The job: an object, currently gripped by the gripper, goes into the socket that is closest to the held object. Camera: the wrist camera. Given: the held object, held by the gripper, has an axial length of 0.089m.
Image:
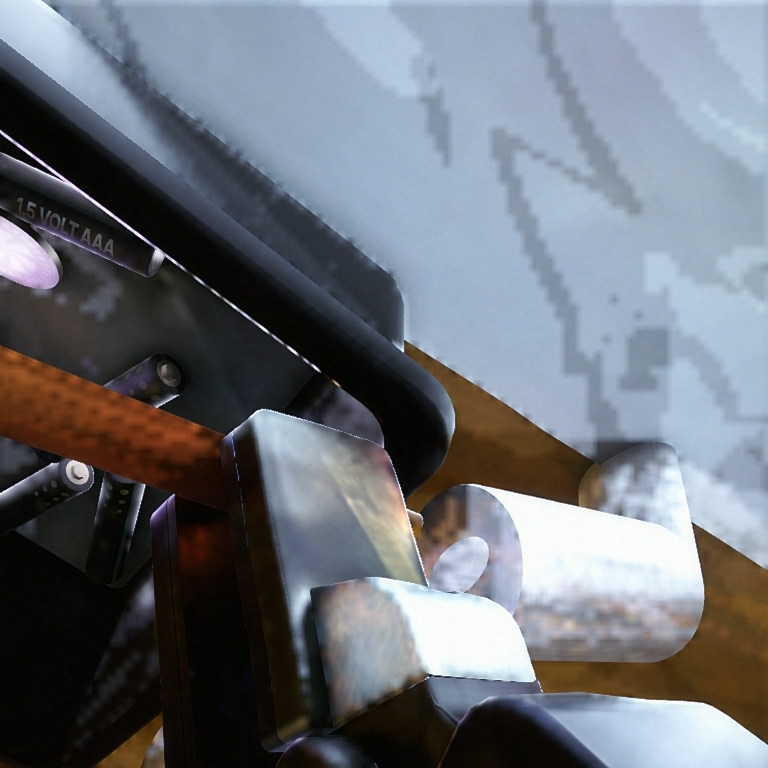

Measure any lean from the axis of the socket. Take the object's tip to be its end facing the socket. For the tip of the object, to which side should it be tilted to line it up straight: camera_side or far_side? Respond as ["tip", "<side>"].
["tip", "far_side"]
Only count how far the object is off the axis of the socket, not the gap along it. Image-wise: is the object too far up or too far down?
Too far up
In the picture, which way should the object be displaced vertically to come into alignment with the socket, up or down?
Down
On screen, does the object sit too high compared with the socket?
Yes
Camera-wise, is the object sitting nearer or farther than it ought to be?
farther
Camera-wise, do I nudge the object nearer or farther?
nearer
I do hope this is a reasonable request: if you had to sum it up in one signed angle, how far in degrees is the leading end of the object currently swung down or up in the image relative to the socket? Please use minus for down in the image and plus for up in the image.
-9.3°
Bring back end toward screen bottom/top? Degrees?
Toward screen bottom, 9.3°
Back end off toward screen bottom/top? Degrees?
Toward screen top, 9.3°
